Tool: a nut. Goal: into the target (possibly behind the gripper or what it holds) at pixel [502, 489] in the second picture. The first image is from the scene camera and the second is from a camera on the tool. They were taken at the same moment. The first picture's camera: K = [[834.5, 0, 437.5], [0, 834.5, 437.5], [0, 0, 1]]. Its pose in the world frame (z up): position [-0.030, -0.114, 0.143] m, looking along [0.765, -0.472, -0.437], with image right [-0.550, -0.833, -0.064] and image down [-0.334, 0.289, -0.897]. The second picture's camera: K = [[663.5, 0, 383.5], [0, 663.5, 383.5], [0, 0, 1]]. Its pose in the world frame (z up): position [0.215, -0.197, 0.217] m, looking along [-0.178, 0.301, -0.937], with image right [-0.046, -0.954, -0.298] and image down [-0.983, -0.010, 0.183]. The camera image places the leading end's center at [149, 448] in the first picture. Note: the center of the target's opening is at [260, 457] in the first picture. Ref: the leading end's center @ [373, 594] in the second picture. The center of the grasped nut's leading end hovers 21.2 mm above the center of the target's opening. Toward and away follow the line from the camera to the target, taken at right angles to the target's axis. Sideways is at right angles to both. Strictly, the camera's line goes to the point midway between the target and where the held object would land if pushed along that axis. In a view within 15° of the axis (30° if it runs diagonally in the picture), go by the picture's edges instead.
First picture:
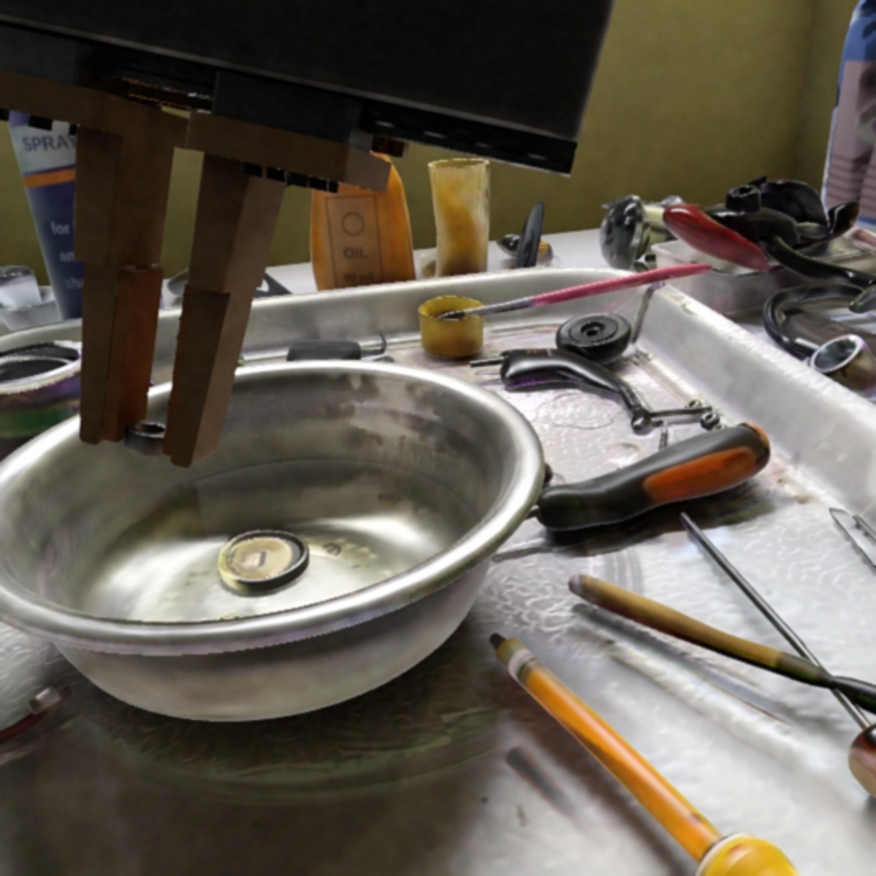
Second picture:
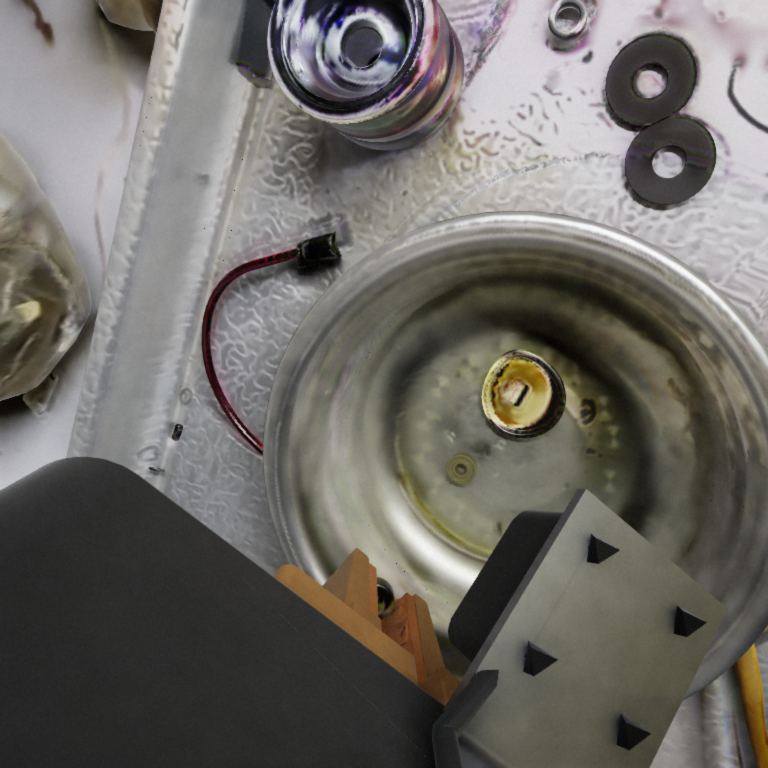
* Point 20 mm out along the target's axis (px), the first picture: [247, 384]
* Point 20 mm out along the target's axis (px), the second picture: [491, 517]
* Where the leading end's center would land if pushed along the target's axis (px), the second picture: [397, 558]
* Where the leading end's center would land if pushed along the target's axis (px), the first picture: [170, 535]
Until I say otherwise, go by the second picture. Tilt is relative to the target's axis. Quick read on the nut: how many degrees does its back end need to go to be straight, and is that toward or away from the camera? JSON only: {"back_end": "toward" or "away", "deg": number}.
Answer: {"back_end": "away", "deg": 8}
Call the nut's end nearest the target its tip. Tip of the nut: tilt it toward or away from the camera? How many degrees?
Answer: Toward, 8°
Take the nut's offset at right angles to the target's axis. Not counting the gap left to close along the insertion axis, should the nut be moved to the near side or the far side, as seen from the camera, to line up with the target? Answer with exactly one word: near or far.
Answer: near
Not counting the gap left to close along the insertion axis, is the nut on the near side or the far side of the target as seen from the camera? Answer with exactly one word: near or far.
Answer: far
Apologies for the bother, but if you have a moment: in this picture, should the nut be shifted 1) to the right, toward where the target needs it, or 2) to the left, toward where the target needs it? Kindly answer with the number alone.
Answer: 1
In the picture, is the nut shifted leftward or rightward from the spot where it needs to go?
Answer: It's shifted leftward.
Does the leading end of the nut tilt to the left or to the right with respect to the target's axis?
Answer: Left
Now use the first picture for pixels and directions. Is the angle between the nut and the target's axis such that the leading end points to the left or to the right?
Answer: Left
